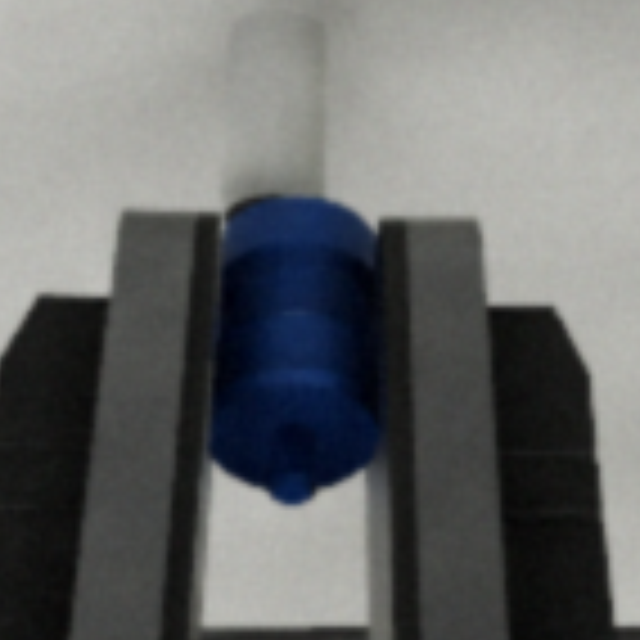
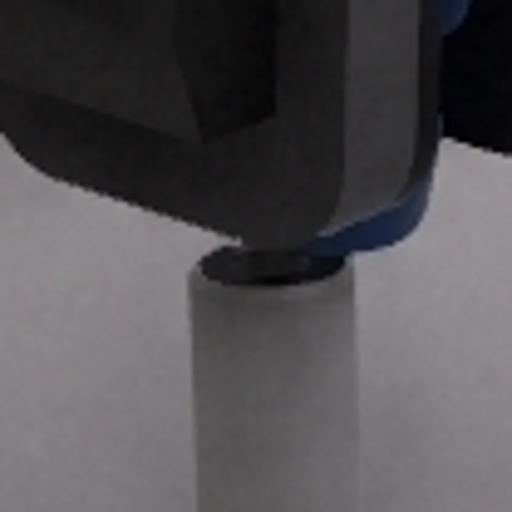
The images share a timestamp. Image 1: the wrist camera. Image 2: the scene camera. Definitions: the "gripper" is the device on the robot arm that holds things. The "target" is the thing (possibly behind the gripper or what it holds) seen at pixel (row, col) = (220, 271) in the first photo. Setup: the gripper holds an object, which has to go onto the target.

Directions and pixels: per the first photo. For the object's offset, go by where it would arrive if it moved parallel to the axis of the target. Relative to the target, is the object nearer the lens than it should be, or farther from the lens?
Nearer

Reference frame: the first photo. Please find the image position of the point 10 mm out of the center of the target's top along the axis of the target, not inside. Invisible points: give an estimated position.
[267, 344]

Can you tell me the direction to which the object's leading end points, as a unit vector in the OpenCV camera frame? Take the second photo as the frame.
[-0.17, 0.90, 0.39]

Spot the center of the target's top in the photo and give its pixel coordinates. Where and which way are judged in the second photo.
[271, 261]

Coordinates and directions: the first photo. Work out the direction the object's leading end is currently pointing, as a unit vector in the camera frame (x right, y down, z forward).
[-0.06, -0.59, 0.81]

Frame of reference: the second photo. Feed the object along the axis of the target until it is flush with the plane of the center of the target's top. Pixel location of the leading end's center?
[299, 285]

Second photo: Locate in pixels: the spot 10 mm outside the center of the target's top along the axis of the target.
[264, 60]

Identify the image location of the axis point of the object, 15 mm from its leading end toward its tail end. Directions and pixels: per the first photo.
[293, 423]

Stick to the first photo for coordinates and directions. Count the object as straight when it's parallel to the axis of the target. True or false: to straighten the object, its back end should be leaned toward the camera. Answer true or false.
false

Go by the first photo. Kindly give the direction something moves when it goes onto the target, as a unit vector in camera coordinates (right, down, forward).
[-0.04, -0.78, 0.63]

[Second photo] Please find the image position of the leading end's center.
[296, 192]

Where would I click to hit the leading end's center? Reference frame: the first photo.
[297, 254]

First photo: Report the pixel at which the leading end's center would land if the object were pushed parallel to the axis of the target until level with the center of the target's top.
[298, 198]
